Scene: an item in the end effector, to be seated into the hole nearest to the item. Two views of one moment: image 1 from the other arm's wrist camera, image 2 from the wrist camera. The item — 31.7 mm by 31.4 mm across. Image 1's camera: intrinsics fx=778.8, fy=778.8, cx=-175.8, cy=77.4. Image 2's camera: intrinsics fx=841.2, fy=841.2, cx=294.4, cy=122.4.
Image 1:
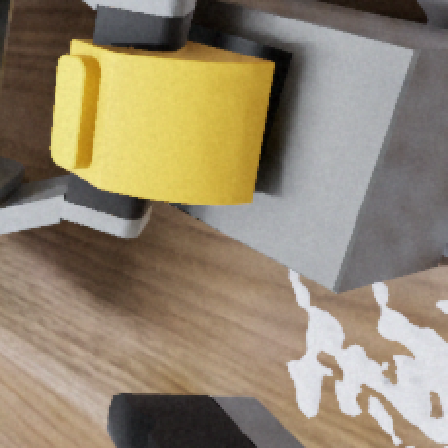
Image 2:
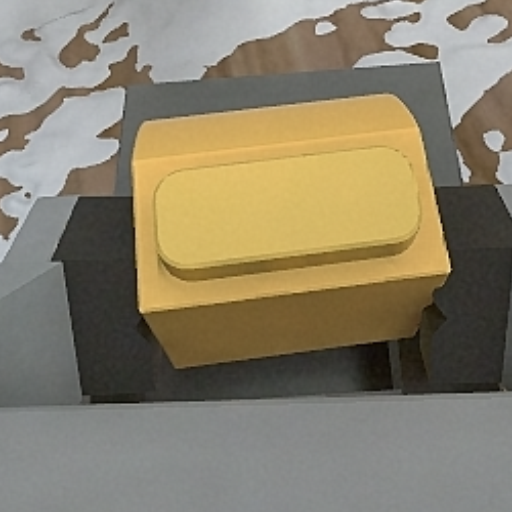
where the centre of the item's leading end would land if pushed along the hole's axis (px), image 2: (283, 253)
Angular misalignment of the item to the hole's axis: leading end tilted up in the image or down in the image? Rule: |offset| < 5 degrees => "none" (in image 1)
none
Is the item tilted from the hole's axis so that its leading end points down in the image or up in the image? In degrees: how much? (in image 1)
down, 0.9 degrees
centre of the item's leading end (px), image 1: (210, 114)
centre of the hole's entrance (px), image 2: (270, 281)
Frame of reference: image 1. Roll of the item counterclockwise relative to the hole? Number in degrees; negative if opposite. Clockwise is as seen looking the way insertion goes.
5.1
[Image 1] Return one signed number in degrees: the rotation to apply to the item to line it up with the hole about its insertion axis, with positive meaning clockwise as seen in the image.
5.1
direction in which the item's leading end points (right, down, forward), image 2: [0.00, 0.46, 0.89]
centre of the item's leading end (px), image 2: (280, 239)
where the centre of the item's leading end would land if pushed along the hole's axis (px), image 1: (221, 114)
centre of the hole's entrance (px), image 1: (208, 100)
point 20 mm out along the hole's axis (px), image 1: (150, 104)
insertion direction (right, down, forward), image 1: [0.89, -0.03, 0.46]
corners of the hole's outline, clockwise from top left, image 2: (160, 191), (377, 176), (403, 389), (143, 405)
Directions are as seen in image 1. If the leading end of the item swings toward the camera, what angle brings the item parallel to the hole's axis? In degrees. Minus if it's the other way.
-12.0
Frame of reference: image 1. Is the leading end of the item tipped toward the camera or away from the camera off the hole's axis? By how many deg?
toward, 12.0 degrees
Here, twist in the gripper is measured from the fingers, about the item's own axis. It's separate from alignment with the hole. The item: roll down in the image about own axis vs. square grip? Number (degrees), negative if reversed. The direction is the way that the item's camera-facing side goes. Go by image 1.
-5.9
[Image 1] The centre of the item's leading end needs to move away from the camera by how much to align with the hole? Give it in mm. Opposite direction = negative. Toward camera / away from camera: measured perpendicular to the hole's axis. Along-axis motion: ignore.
3.2
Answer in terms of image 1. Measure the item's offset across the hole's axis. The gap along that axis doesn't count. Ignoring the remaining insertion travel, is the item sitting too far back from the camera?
No.
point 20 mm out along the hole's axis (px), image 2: (254, 203)
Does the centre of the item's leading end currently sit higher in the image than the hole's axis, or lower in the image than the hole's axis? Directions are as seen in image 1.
lower
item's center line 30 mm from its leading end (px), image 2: (277, 146)
